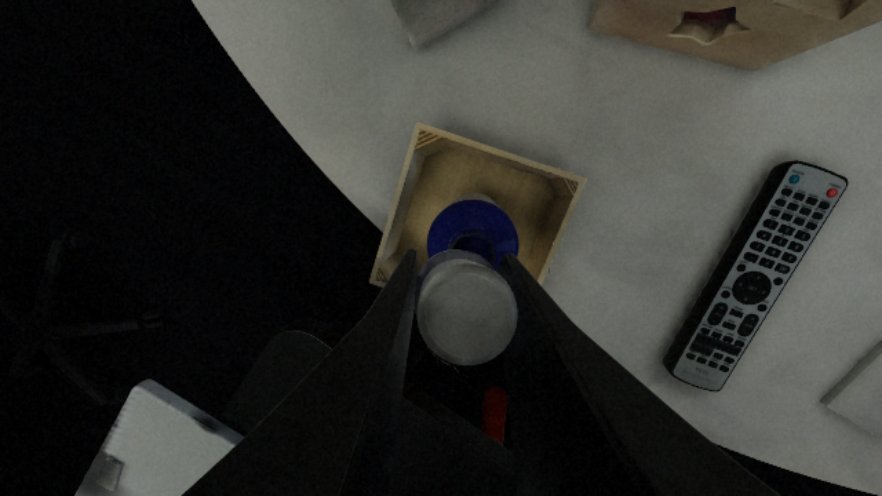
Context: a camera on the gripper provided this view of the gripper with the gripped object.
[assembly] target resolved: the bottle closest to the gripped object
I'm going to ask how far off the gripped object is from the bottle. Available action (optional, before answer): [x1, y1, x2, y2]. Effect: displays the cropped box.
[370, 130, 630, 390]
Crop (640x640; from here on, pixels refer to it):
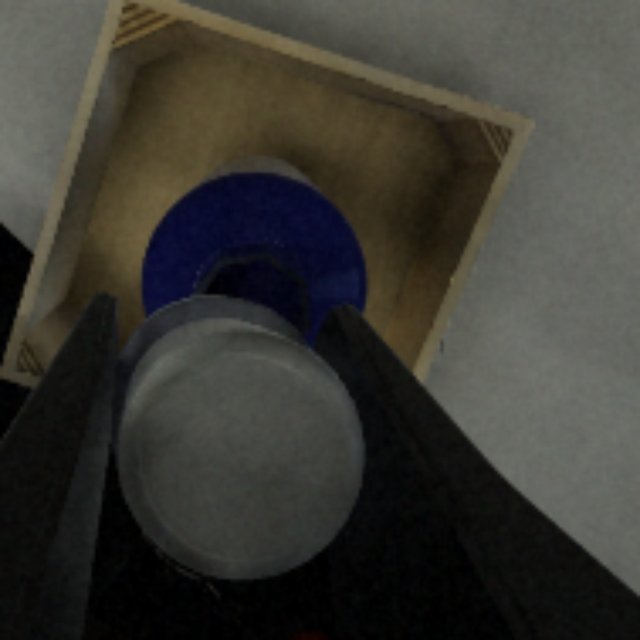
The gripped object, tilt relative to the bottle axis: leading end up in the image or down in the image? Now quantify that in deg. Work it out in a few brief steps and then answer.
Leading end at [209, 393]
30 mm back along its center line: [229, 426]
If it were straight, that would be at [193, 478]
The difference has a component of 50.7 px up in the image
At about 8.48 px/mm, that's 50.7 / 8.48 = 6.0 mm
Its back end leans asin(6.0 / 30) = 12° that way, so its leading end points down in the image
So: down, 12 deg
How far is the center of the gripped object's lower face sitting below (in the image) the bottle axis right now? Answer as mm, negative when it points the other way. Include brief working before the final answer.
Leading end at [209, 393], bottle at [251, 311]
Gap along the axis ≈ 37.6 mm
Pushed straight on, it lands at [220, 332]
Its miss has a component of 20.9 px down in the image
Scale that way ≈ 5.05 px/mm
Offset = 20.9 / 5.05 = 4.1 mm
So: 4.1
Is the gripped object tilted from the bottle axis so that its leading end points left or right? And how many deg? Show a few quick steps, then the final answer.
Leading end at [209, 393]
30 mm back along its center line: [229, 426]
If it were straight, that would be at [193, 478]
The difference has a component of 34.9 px right
At about 9.0 px/mm, that's 34.9 / 9.0 = 3.9 mm
Its back end leans asin(3.9 / 30) = 7° that way, so its leading end points left
So: left, 7 deg
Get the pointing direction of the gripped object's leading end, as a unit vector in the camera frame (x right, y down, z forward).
[-0.03, 0.01, 1.00]
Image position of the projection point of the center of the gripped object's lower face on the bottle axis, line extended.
[249, 367]
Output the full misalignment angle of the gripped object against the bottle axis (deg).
14 deg
